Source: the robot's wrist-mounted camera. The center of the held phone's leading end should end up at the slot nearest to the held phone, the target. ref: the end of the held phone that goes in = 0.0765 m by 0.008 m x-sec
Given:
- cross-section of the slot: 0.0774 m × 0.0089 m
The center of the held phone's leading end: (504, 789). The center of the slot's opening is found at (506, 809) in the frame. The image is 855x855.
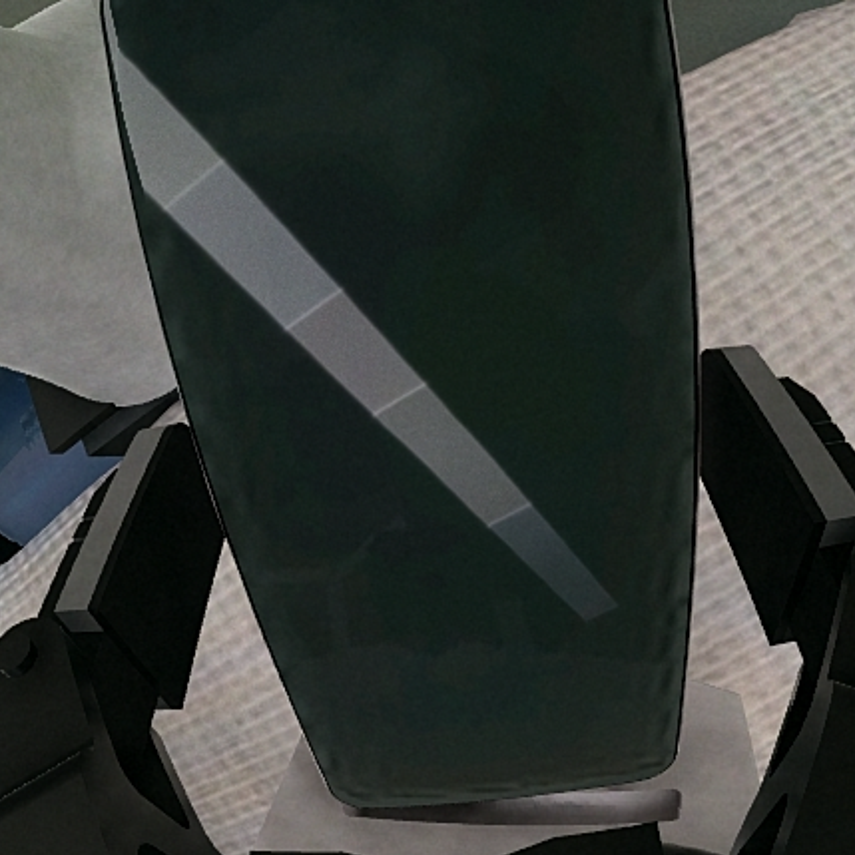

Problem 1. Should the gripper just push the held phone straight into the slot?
No. Turn the held phone 9 degrees clockwise, as seen from its back end. Shift the held phone 2.9 mm closer to the camera. Then slide it straight in.
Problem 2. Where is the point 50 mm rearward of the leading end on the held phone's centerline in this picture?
(475, 617)
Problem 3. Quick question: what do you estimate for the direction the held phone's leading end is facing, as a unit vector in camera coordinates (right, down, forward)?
[0.14, 0.89, 0.44]
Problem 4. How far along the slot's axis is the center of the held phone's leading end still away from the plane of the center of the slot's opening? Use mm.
3.6 mm
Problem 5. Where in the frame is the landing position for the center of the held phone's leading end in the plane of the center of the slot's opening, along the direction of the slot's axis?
(505, 799)
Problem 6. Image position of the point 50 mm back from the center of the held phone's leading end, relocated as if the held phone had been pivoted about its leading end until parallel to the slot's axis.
(471, 618)
